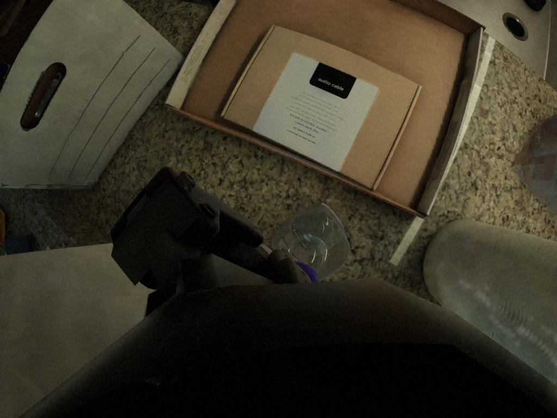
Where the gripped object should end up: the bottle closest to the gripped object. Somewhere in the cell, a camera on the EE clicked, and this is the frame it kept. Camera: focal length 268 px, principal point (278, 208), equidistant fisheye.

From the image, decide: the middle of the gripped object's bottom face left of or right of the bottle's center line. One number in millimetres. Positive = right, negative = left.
-0.8
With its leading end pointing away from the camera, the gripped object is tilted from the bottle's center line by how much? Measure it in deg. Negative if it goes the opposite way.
-14
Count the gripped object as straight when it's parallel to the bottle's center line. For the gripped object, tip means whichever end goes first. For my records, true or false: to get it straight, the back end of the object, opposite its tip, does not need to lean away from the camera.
True
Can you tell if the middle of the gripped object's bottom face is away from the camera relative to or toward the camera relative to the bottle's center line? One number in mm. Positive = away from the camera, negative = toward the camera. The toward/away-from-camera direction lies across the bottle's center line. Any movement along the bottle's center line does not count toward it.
3.6
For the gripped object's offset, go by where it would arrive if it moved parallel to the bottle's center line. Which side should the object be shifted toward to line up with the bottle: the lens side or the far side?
the lens side
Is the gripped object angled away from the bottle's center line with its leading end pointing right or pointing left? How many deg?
Right, 4 degrees
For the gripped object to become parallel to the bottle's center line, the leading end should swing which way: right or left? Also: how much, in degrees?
Left, 4 degrees
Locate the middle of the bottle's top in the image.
(305, 260)
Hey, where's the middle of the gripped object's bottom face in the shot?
(296, 281)
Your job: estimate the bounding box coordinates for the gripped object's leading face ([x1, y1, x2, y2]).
[274, 260, 320, 300]
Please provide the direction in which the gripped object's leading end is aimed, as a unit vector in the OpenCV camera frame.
[0.32, -0.27, 0.91]
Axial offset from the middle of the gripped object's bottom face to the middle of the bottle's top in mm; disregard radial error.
Hard to tell at this size: probably 28 to 49 mm. A closer look would help.
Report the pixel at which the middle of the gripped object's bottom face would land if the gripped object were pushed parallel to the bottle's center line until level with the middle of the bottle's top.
(303, 264)
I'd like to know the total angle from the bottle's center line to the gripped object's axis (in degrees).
15 degrees
